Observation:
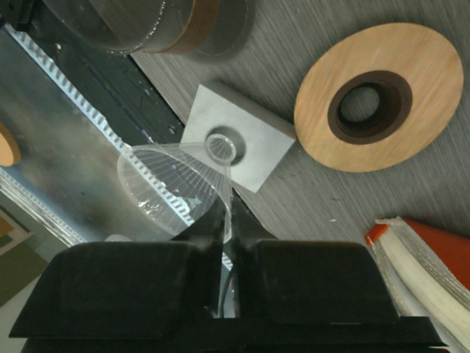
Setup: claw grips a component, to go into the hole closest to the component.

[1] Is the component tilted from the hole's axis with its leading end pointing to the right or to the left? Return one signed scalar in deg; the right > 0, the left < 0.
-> 6
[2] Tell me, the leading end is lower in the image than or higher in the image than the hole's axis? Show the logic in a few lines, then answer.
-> Leading end at (221, 148), hole at (224, 147)
Gap along the axis ≈ 11.8 mm
Pushed straight in, it lands at (224, 144)
Its miss has a component of 3.0 px toward the top of the picture
Scale that way ≈ 0.87 px/mm
Offset = 3.0 / 0.87 = 3.4 mm
Answer: Higher
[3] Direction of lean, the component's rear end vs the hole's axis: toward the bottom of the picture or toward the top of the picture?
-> Down
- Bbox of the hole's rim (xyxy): [205, 126, 245, 166]
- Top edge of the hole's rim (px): (224, 126)
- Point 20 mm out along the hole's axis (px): (218, 154)
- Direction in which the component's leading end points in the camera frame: [0.39, -0.61, 0.69]
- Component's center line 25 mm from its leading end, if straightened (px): (211, 159)
